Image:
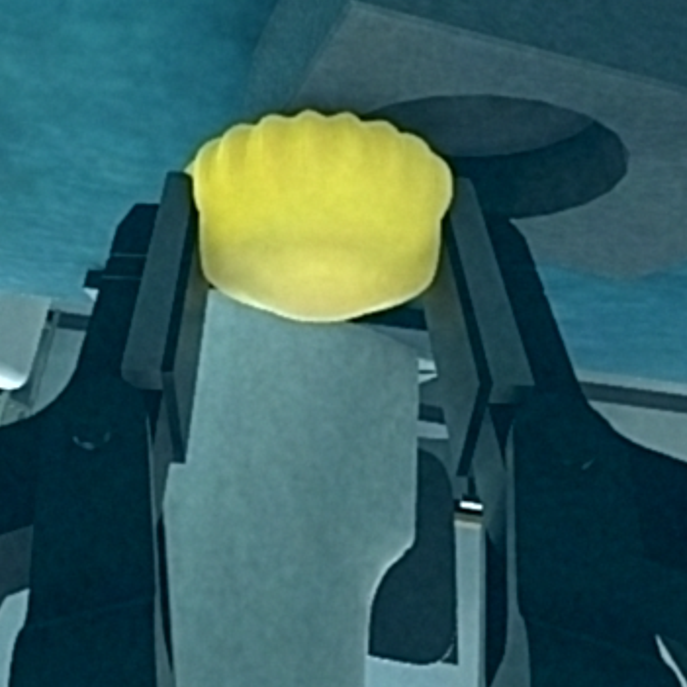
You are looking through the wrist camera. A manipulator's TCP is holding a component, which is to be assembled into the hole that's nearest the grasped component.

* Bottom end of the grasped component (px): [316, 176]
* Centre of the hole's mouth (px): [469, 167]
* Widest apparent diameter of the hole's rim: 302 px
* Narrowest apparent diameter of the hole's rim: 126 px
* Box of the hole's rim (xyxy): [326, 94, 628, 220]
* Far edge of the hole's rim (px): [457, 220]
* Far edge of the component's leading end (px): [324, 230]
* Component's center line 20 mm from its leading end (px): [317, 290]
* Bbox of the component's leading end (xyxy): [192, 105, 442, 230]
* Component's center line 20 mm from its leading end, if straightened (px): [306, 293]

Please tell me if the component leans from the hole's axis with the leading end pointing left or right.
Left

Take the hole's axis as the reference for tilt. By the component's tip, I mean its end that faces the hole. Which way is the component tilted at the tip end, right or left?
Left

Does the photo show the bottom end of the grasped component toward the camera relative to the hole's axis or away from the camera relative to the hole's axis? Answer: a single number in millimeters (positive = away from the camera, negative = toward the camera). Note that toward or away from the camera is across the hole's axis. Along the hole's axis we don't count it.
1.5

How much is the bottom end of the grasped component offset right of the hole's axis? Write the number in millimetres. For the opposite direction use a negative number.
-26.1

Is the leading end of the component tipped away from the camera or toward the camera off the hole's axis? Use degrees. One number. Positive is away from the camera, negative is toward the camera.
5
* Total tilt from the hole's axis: 7°
